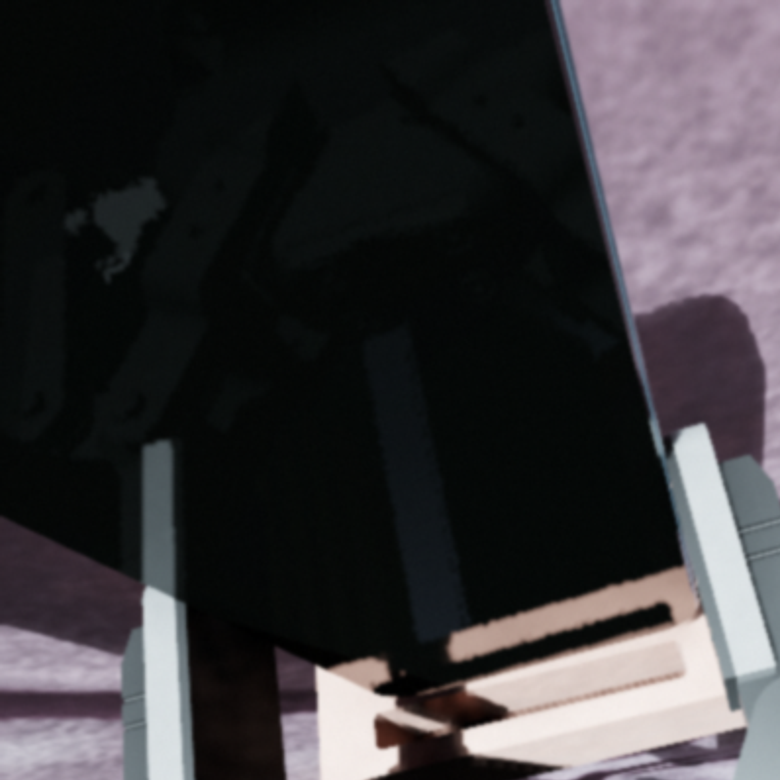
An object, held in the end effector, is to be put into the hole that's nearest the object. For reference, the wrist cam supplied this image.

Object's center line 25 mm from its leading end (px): (507, 611)
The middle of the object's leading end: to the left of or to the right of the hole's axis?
Right
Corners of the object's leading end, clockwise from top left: (407, 665), (671, 594), (680, 628), (412, 699)
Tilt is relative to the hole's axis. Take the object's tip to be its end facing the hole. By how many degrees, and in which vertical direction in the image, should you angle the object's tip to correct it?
4° down
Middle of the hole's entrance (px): (526, 695)
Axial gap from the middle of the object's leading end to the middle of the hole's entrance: 5.1 mm
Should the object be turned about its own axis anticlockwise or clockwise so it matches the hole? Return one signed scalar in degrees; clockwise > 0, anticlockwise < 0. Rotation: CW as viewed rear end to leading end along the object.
1
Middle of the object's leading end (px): (541, 647)
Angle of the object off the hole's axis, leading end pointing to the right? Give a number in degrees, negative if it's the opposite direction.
-1
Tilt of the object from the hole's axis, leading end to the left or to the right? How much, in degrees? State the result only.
1° left
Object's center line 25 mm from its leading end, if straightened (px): (505, 604)
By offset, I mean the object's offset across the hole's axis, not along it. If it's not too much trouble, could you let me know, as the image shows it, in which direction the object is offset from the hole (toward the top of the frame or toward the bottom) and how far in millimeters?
Toward the top of the frame, 9.3 mm
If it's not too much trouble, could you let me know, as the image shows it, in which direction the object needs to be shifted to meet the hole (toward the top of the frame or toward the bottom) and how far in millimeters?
Toward the bottom of the frame, 9.3 mm
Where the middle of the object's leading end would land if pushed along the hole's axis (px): (547, 654)
